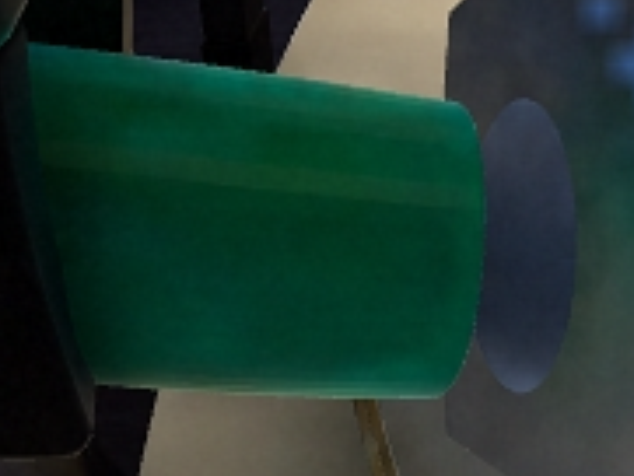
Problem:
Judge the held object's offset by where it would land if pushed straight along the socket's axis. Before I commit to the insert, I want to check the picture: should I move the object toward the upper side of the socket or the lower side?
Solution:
Move it toward the upper side in the picture.

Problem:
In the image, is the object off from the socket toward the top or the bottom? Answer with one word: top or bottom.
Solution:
bottom

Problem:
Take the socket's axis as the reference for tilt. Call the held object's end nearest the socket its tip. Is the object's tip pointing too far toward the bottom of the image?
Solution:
Yes
